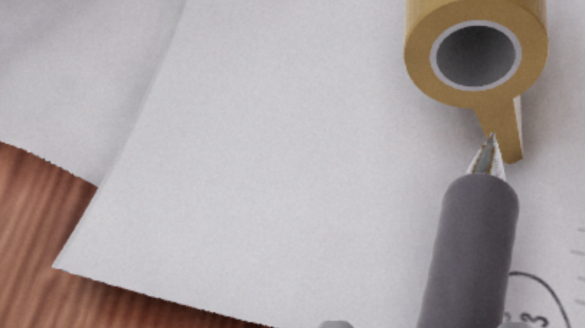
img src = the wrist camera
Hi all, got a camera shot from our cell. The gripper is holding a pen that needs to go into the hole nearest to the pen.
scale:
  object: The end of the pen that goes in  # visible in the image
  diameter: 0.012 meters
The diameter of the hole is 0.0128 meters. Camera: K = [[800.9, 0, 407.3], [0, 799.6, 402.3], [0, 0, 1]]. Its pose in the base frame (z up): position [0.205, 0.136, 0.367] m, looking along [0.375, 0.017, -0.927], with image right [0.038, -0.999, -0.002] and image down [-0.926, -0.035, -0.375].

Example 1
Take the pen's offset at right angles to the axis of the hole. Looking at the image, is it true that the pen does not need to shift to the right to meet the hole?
Yes

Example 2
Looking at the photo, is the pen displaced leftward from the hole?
No

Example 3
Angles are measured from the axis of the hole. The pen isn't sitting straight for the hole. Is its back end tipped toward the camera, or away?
Toward

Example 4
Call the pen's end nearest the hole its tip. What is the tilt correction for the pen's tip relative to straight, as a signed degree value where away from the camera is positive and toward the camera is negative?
-12.4°

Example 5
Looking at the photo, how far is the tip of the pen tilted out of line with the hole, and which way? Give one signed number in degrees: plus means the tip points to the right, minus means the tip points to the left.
7.4°

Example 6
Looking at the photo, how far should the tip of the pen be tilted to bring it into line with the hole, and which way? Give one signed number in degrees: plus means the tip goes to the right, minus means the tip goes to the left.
-7.4°

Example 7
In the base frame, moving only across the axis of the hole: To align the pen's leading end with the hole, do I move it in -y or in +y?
+y

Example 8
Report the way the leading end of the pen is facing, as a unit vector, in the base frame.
[0.97, -0.13, -0.20]

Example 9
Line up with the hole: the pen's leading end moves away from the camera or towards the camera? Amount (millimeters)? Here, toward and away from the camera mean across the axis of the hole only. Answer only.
towards, 6.9 mm

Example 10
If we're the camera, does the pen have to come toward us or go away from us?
toward us

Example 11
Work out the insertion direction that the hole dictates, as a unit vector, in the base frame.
[1.00, 0.02, 0.00]

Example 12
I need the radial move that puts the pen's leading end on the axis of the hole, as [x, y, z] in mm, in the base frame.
[-0.1, 3.2, 6.6]
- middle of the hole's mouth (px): [475, 57]
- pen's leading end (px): [493, 133]
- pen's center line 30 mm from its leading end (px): [469, 266]
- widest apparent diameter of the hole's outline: 80 px
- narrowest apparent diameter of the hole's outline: 61 px
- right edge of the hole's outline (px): [515, 55]
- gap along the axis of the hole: 9.6 mm
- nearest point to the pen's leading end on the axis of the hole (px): [476, 104]
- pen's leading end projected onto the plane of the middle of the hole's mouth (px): [491, 88]
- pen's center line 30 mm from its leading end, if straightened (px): [496, 293]
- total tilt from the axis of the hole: 14.5°
